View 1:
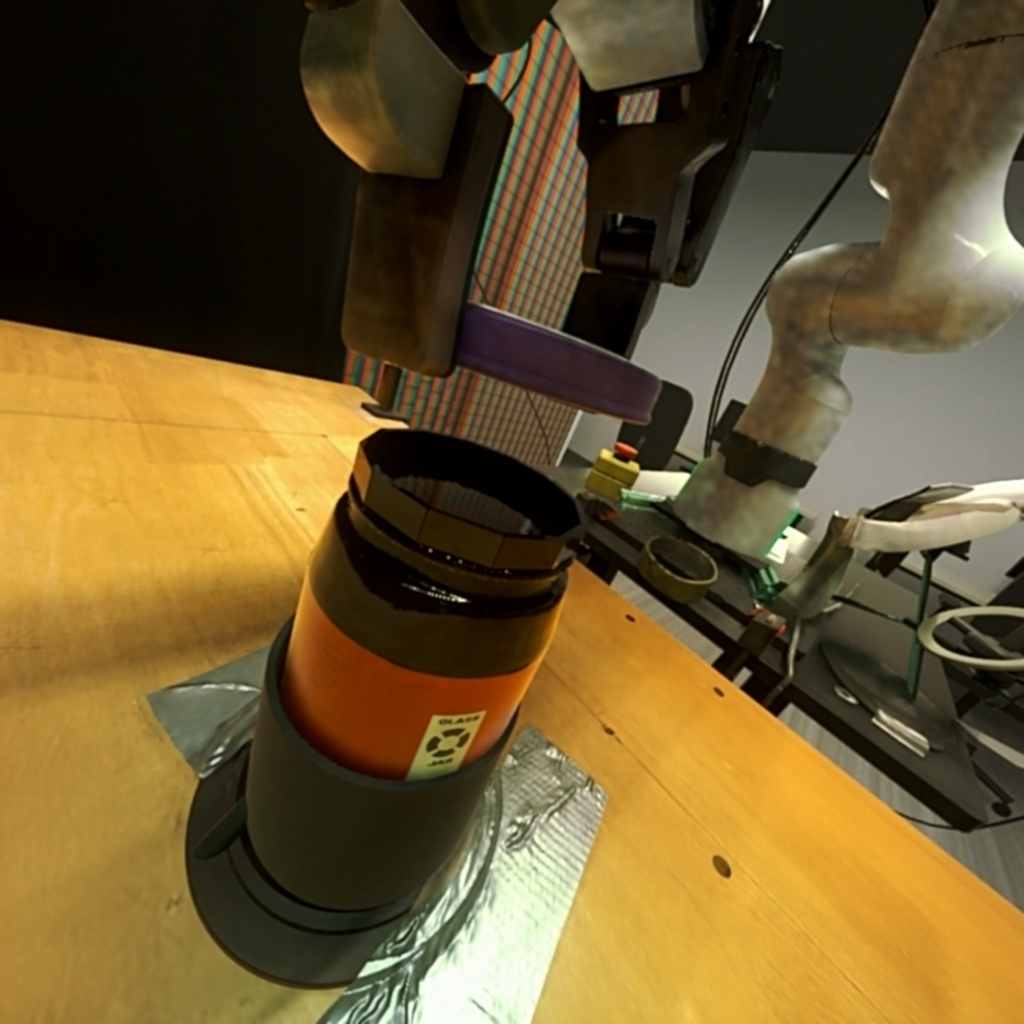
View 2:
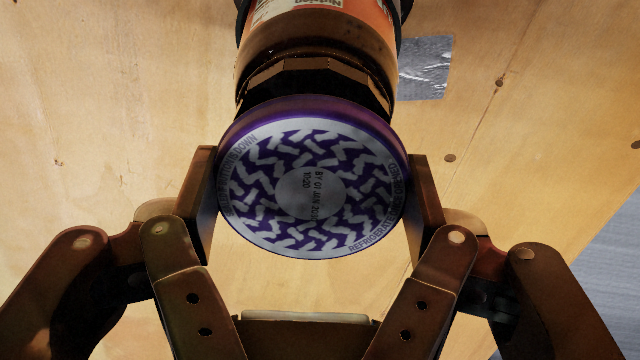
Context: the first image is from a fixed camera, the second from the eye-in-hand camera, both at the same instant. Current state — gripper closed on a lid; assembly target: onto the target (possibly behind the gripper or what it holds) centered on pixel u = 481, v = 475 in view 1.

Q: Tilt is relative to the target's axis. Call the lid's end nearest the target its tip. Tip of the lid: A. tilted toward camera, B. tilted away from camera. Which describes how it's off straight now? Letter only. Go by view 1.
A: A
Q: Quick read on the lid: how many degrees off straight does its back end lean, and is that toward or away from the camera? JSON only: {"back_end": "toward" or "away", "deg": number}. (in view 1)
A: {"back_end": "away", "deg": 2.6}
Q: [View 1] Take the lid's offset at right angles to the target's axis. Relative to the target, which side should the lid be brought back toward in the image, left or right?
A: Right
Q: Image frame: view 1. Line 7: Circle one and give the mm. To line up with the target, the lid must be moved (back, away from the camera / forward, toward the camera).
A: Forward, toward the camera, 2.2 mm
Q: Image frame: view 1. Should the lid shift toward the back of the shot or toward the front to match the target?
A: Toward the front
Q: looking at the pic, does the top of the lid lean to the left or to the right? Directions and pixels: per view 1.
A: left
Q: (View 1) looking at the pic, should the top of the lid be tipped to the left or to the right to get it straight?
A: right
